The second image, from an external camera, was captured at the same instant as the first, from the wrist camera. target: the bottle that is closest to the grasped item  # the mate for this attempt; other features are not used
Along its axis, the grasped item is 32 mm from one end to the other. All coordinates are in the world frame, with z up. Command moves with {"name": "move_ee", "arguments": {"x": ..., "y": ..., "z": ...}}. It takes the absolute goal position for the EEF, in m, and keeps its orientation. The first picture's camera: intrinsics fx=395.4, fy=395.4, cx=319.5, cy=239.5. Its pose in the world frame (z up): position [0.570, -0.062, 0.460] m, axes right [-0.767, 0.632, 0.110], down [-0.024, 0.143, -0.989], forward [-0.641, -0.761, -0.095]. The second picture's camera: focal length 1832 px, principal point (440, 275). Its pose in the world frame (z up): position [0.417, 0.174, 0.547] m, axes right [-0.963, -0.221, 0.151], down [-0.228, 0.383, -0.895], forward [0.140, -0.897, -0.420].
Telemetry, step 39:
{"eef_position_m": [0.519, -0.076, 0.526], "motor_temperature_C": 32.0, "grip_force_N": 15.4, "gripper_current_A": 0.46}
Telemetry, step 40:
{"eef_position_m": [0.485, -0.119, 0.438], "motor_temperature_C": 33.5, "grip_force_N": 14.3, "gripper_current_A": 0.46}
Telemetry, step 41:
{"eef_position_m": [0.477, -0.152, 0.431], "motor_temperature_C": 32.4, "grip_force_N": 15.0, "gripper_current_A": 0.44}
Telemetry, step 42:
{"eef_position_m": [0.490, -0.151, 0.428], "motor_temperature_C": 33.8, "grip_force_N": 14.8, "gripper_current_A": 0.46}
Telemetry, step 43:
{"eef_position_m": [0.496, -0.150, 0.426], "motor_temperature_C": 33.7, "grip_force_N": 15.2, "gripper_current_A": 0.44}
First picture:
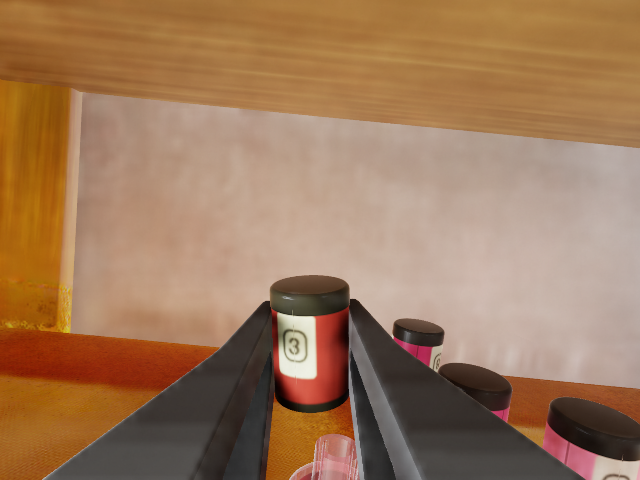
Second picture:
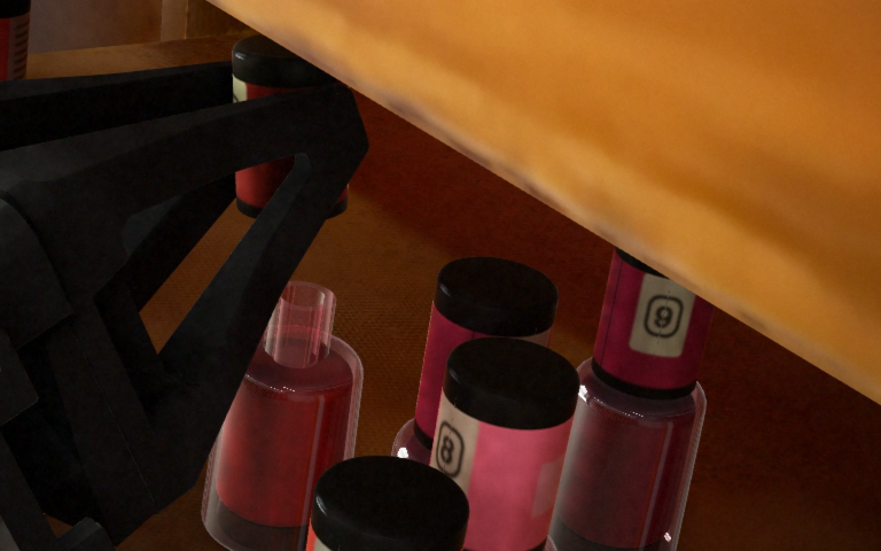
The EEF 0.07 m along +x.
{"name": "move_ee", "arguments": {"x": 0.566, "y": -0.150, "z": 0.426}}
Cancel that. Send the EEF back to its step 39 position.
{"name": "move_ee", "arguments": {"x": 0.519, "y": -0.076, "z": 0.526}}
